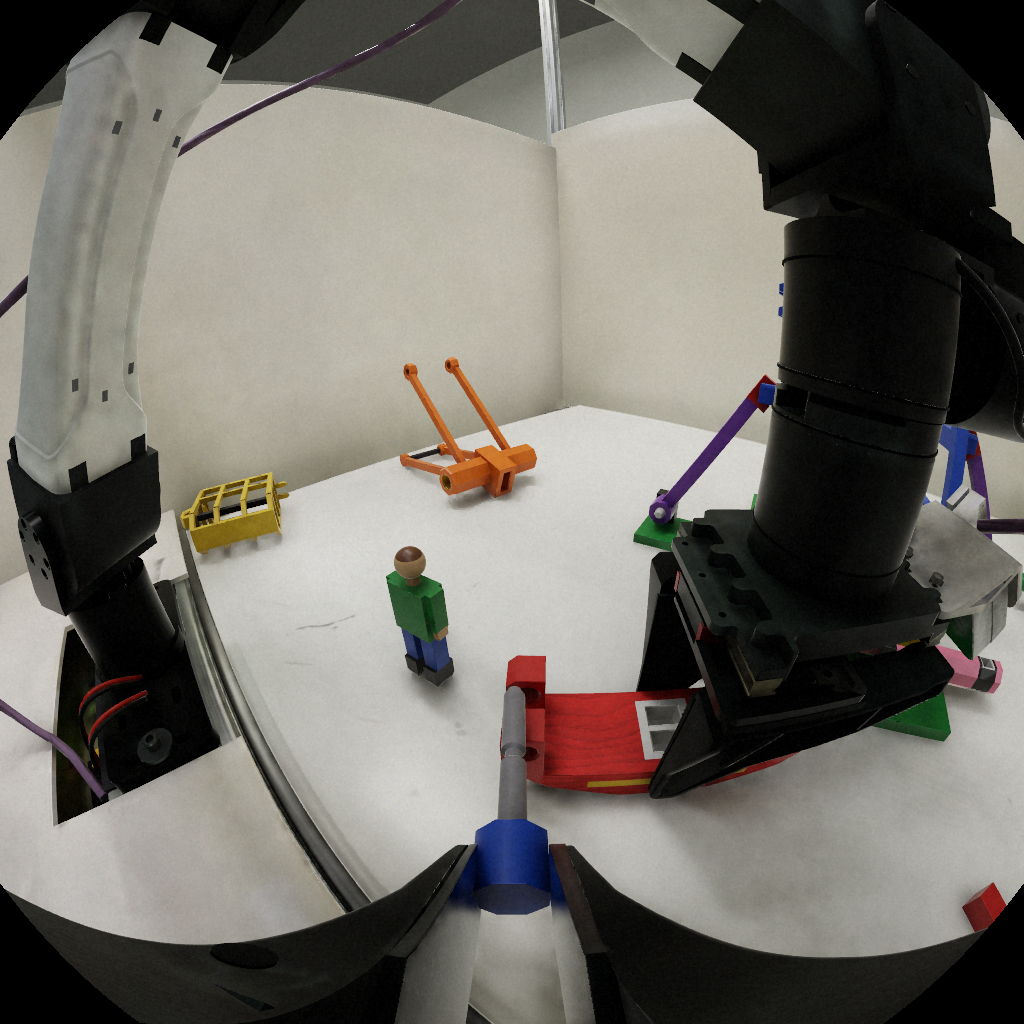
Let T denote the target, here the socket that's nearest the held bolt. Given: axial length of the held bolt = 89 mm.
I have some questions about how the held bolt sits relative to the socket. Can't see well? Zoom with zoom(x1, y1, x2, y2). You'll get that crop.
zoom(430, 600, 590, 760)
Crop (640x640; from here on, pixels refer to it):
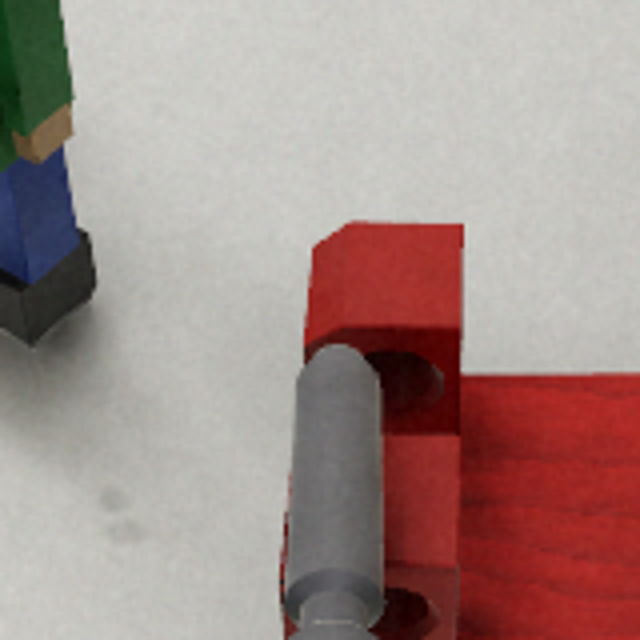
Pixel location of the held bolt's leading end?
[338, 363]
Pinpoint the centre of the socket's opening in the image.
[391, 381]
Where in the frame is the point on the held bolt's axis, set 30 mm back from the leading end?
[334, 570]
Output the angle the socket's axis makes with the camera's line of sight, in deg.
51 deg
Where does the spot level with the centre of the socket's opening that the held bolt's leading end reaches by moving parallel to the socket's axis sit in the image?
[341, 318]
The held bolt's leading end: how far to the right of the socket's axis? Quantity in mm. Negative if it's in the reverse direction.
-5.4
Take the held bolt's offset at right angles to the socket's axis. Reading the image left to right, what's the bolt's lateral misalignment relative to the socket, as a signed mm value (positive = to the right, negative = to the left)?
-5.4 mm
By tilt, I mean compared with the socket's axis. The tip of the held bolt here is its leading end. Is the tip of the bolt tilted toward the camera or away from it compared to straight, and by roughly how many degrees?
Away from the camera, 15°
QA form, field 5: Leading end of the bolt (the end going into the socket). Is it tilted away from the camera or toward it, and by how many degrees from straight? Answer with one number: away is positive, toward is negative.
15°
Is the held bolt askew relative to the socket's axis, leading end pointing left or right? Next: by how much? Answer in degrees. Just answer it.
Left, 2 deg
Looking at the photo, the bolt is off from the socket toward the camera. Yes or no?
Yes
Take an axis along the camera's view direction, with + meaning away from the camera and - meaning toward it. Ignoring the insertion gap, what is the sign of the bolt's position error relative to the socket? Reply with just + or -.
-
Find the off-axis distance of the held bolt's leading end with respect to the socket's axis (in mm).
11.0 mm
